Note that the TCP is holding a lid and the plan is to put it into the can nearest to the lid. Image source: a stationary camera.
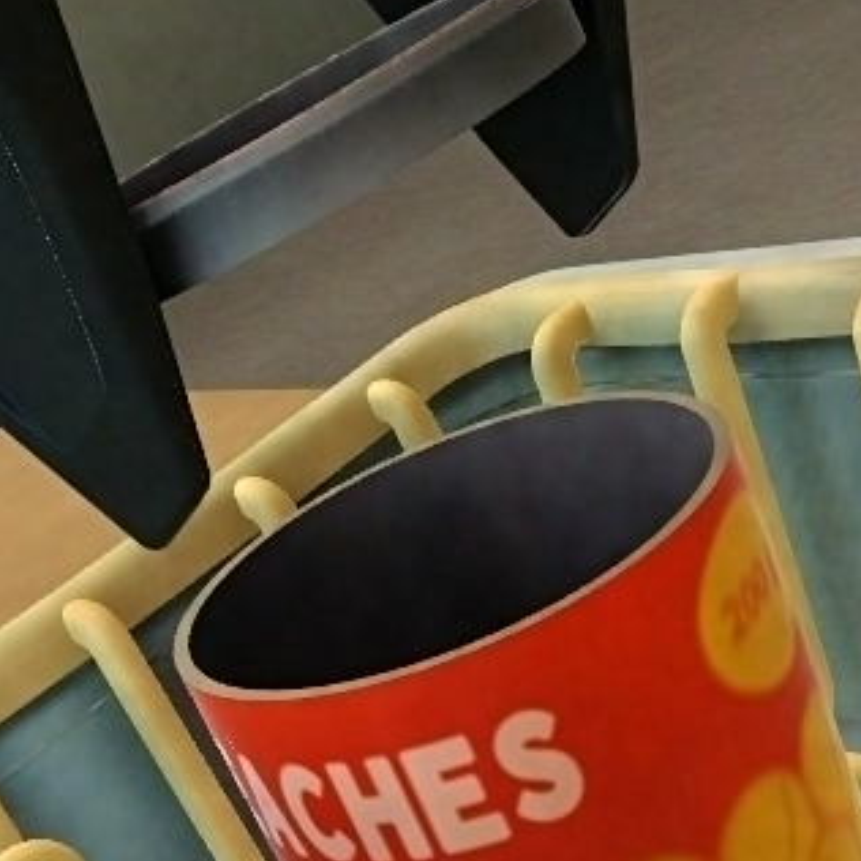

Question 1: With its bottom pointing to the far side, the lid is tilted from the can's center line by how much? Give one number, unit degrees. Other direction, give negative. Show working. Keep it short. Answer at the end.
If it were straight, the lid would be seen about 78° from end-on
It's seen about 85° from end-on
Its tail end leans 85 - 78 = 7° to the far side, so its bottom points to the near side
Answer: -7
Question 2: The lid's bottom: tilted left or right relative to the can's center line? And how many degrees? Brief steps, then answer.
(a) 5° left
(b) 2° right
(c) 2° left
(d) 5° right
Bottom at [318, 186]
10 mm back along its center line: [267, 93]
If it were straight, that would be at [276, 89]
The difference has a component of 10.0 px left
At about 10.55 px/mm, that's 10.0 / 10.55 = 0.9 mm
Its tail end leans asin(0.9 / 10) = 5° that way, so its bottom points right
Answer: d
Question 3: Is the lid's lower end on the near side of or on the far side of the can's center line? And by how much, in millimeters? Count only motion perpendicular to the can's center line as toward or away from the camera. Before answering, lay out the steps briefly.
Bottom at [318, 186], can at [446, 538]
Gap along the axis ≈ 39.3 mm
Pushed straight in, it lands at [469, 535]
Its miss has a component of 6.5 px to the near side
Scale that way ≈ 3.48 px/mm
Offset = 6.5 / 3.48 = 1.9 mm
Answer: 1.9 mm to the near side
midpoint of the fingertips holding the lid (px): [422, 344]
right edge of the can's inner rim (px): [710, 422]
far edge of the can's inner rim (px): [411, 453]
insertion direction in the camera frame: [0.39, 0.84, 0.38]
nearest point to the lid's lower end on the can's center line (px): [295, 192]
